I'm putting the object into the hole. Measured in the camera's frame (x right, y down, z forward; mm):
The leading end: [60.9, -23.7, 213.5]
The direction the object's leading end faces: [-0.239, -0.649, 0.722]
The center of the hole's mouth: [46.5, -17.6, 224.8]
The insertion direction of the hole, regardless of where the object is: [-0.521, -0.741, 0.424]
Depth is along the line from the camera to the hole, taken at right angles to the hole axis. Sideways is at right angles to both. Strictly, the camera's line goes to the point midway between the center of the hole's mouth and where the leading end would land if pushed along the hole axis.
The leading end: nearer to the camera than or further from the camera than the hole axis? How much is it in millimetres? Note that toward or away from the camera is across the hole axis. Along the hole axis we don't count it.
4.6 mm nearer
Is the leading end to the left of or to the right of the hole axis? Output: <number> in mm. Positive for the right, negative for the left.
17.0
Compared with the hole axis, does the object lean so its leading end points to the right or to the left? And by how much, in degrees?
4 degrees right
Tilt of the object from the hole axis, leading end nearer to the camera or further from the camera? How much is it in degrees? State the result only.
24 degrees further
